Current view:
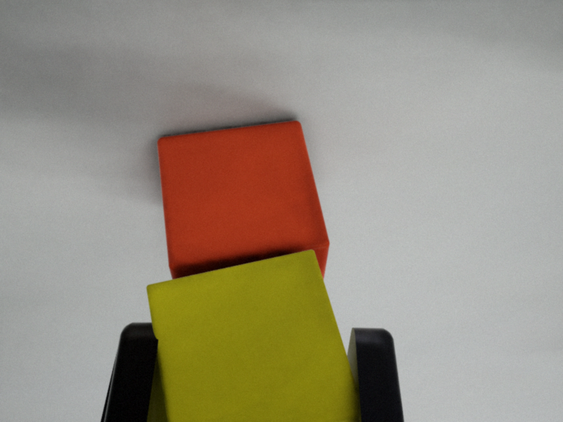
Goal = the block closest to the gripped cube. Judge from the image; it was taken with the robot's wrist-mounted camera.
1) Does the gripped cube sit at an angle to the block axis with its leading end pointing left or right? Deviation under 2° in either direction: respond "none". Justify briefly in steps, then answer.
Leading end at (235, 301)
20 mm back along its center line: (259, 404)
If it were straight, that would be at (252, 405)
The difference has a component of 6.8 px right
At about 5.77 px/mm, that's 6.8 / 5.77 = 1.2 mm
Its rear end leans asin(1.2 / 20) = 3° that way, so its leading end points left
So: left
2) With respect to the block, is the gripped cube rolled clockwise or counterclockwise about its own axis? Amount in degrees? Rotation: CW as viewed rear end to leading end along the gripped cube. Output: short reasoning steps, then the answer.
Across its leading end, its midline runs from (158, 318) to (309, 284)
Matched to the block, that would run from (158, 318) to (309, 285)
So it's rolled about 0°
So: 0°
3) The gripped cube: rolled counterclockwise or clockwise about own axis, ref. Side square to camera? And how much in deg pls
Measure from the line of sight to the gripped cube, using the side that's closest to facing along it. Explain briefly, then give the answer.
Across its leading end, its midline runs from (158, 318) to (309, 284)
Square to the camera, that would run from (158, 320) to (309, 283)
So it's rolled about 3° clockwise
So: clockwise, 3°
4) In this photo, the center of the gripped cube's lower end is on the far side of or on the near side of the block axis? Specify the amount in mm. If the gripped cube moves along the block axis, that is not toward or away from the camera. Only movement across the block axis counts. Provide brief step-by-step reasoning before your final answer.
Leading end at (235, 301), block at (252, 292)
Gap along the axis ≈ 3.6 mm
Pushed straight on, it lands at (232, 284)
Its miss has a component of 11.2 px to the near side
Scale that way ≈ 2.19 px/mm
Offset = 11.2 / 2.19 = 5.1 mm
So: near side, 5.1 mm
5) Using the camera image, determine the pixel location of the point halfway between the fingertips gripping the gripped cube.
(258, 349)
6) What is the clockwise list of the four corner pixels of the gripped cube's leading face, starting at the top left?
(145, 284), (314, 247), (306, 315), (168, 347)
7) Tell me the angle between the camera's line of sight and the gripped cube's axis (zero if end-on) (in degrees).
66°
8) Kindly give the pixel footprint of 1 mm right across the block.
5.0
